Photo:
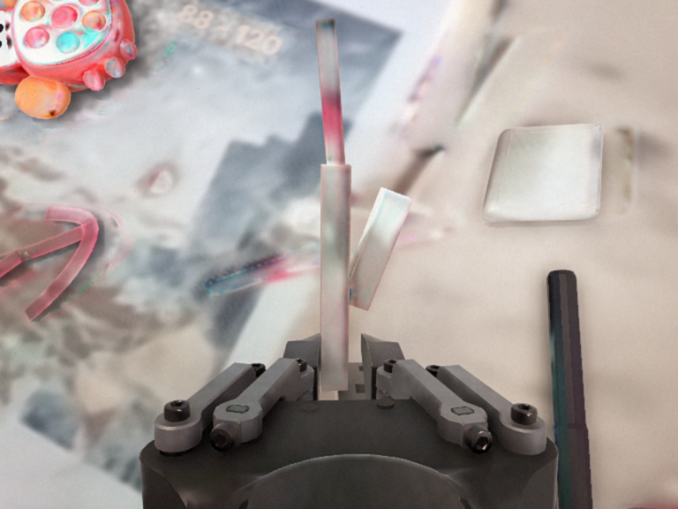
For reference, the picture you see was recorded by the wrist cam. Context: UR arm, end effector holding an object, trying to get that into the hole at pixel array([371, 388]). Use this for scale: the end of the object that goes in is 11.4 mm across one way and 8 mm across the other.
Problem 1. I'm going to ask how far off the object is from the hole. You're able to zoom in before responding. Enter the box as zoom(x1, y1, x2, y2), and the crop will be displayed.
zoom(250, 270, 430, 450)
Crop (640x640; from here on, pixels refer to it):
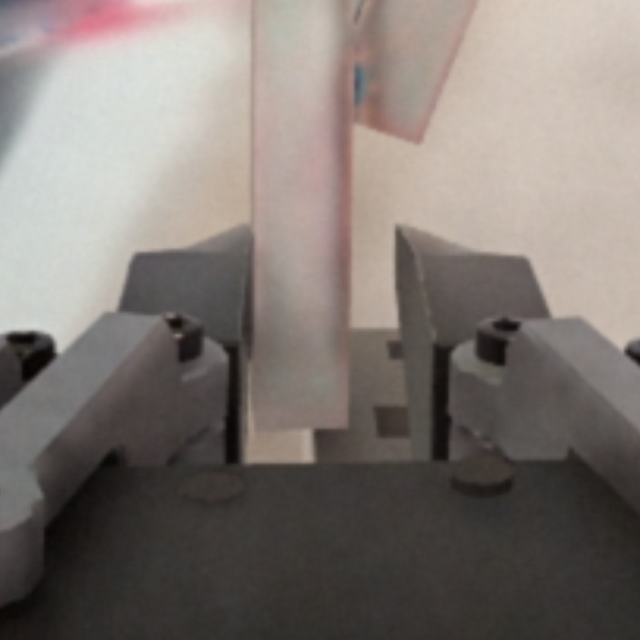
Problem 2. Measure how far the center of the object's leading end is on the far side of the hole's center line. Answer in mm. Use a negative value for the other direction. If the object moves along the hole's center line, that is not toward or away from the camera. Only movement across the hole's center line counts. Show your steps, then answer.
Leading end at (298, 413), hole at (431, 421)
Gap along the axis ≈ 1.3 mm
Pushed straight in, it lands at (298, 424)
Its miss has a component of 6.0 px toward the camera
Scale that way ≈ 3.17 px/mm
Offset = 6.0 / 3.17 = 1.9 mm
Final answer: -1.9
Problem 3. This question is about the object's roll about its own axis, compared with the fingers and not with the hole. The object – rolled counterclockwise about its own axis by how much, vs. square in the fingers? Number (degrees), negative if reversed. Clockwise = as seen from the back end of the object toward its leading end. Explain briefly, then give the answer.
Across its leading end, its midline runs from (252, 416) to (344, 411)
Square in the fingers, that would run from (252, 414) to (344, 413)
So it's rolled about 5° counterclockwise
Final answer: 5
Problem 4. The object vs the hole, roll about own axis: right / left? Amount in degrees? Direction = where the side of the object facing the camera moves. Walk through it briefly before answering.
Across its leading end, its midline runs from (252, 416) to (344, 411)
Matched to the hole, that would run from (252, 414) to (344, 412)
So it's rolled about 4° right
Final answer: 4° right
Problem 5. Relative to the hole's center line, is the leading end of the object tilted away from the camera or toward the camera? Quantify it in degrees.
7° away
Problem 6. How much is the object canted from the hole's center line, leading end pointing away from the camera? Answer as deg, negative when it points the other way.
7
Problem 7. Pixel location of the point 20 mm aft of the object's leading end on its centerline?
(296, 256)
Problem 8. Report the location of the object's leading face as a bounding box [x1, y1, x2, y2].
[249, 394, 348, 433]
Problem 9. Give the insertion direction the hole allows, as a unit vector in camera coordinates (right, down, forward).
[-0.01, 0.99, 0.12]
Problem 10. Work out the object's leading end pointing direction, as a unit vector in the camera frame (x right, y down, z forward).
[0.01, 0.97, 0.25]
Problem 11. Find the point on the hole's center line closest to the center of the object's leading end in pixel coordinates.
(431, 411)
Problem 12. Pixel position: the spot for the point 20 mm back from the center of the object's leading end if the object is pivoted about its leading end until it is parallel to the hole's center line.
(300, 249)
